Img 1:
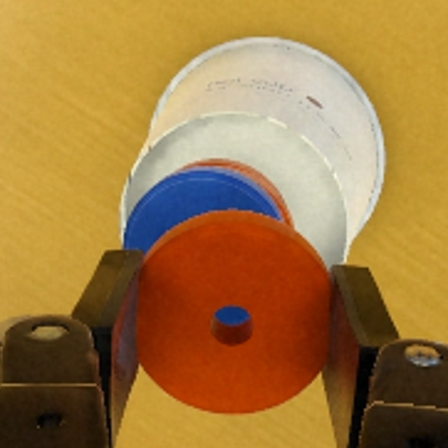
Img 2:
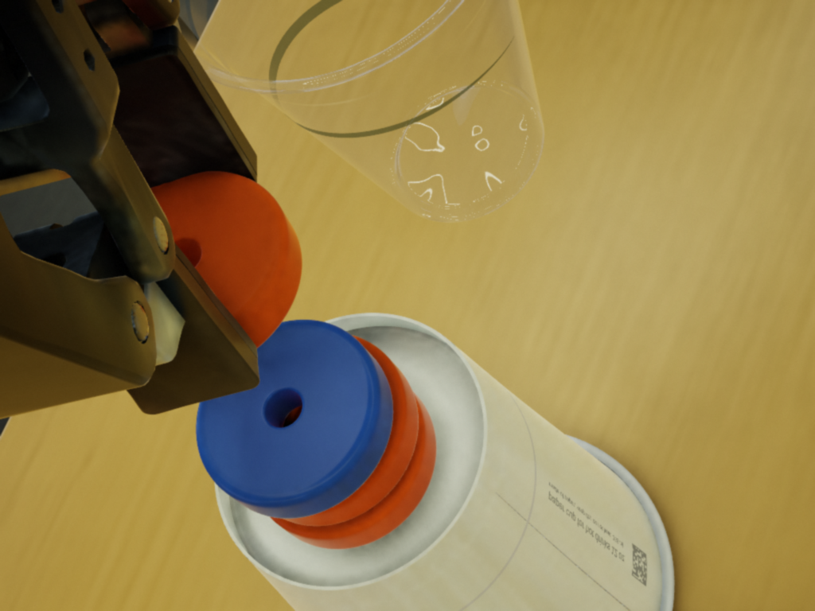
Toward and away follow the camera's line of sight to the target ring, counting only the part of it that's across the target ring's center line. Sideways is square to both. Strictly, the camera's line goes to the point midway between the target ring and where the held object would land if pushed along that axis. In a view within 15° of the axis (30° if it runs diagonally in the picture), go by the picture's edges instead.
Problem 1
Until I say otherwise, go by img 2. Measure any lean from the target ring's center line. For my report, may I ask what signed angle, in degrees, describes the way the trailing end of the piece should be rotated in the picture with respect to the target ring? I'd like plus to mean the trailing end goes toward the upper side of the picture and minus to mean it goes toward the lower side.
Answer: -7°

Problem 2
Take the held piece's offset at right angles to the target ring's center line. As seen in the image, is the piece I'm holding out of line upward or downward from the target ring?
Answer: upward

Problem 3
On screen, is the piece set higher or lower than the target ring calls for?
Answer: higher

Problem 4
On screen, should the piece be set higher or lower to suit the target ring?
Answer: lower

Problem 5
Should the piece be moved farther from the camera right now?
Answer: No
